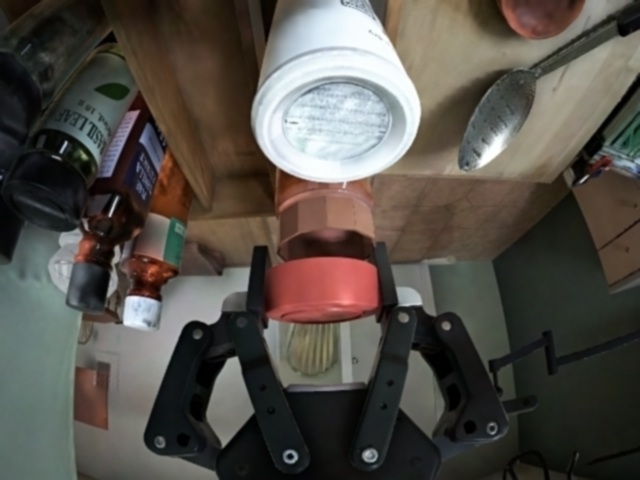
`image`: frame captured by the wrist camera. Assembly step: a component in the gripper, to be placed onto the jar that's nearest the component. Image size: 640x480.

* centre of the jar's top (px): (327, 251)
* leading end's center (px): (320, 276)
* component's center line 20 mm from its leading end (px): (322, 316)
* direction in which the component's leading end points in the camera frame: [-0.04, -0.91, 0.41]
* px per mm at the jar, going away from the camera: 0.8
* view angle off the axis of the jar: 66°
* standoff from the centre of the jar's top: 11.4 mm
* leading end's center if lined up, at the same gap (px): (328, 273)
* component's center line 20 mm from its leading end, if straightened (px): (322, 316)
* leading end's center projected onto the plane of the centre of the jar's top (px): (319, 255)
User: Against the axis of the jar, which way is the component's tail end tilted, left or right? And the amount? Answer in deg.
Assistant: 0°
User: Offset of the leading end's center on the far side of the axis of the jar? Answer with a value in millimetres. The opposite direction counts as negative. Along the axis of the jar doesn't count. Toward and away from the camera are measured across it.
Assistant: 4.6
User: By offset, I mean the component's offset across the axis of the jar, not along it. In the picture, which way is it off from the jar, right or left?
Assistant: left
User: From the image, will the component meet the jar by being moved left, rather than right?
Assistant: No
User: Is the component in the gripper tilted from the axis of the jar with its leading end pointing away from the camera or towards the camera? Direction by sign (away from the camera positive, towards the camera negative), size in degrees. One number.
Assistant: -2
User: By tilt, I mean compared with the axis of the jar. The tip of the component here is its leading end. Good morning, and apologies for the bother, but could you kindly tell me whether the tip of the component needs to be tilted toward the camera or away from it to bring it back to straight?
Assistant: Away
